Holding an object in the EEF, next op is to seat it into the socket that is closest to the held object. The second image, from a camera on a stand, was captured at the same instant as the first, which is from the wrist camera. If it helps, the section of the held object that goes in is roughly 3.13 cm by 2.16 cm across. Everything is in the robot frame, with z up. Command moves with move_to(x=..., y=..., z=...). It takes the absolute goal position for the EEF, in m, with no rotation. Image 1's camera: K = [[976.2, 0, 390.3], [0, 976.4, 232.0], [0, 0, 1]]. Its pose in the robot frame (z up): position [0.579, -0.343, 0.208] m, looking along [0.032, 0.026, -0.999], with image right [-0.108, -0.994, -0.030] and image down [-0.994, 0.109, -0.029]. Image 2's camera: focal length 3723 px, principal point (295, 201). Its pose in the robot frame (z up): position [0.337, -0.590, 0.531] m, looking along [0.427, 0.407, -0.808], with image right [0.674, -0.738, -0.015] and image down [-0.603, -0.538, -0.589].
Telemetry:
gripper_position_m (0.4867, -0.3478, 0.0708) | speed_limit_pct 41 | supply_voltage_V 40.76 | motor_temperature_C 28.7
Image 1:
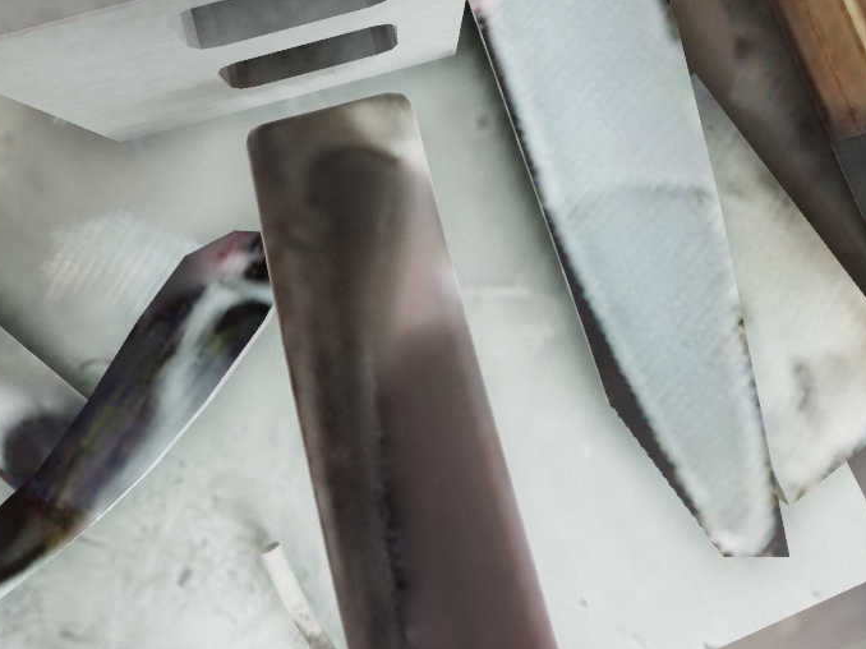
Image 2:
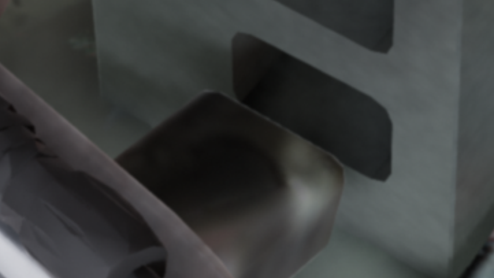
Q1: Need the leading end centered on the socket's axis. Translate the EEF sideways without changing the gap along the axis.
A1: move_to(x=0.4867, y=-0.3478, z=0.0730)
